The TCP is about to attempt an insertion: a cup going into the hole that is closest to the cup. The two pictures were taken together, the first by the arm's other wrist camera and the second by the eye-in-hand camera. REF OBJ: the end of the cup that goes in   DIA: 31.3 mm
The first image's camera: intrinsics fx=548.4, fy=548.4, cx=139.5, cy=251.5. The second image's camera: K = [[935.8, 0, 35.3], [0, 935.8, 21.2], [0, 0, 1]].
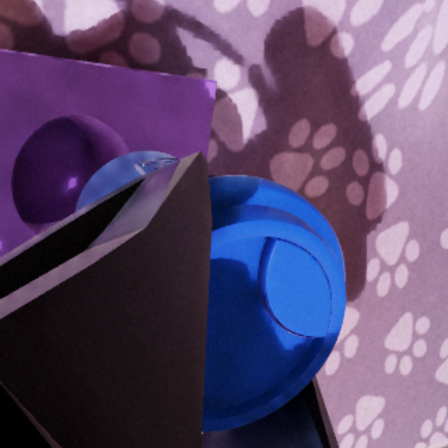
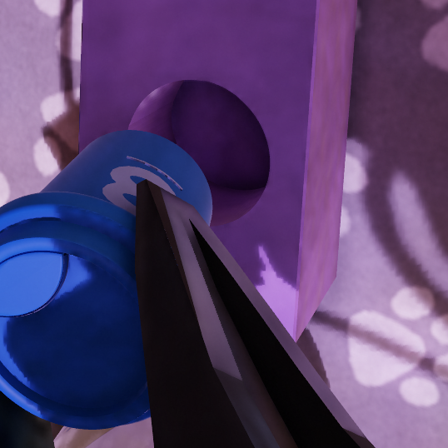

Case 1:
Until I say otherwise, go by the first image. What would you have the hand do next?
Swing the cup's back end 11° toward the top of the picture and 5° away from the viewer, pivoting on its leading end. Shift the cup 1.1 mm toward the top of the picture and 1.7 mm toward the viewer. Then guide it straight in.
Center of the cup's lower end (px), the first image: [139, 215]
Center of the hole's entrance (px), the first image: [76, 182]
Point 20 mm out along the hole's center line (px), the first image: [109, 196]
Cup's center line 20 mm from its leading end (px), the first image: [174, 256]
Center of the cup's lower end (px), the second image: [141, 193]
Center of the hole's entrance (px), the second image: [195, 153]
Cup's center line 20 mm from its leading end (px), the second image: [110, 248]
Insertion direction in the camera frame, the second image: [0.50, -0.14, 0.85]
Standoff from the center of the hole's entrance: 32.5 mm
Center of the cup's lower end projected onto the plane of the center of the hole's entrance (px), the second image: [202, 148]
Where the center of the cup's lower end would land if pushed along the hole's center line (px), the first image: [81, 189]
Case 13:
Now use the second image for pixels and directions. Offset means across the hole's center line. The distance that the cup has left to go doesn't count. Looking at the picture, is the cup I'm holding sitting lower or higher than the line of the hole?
higher
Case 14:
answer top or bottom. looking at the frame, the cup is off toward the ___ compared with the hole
top
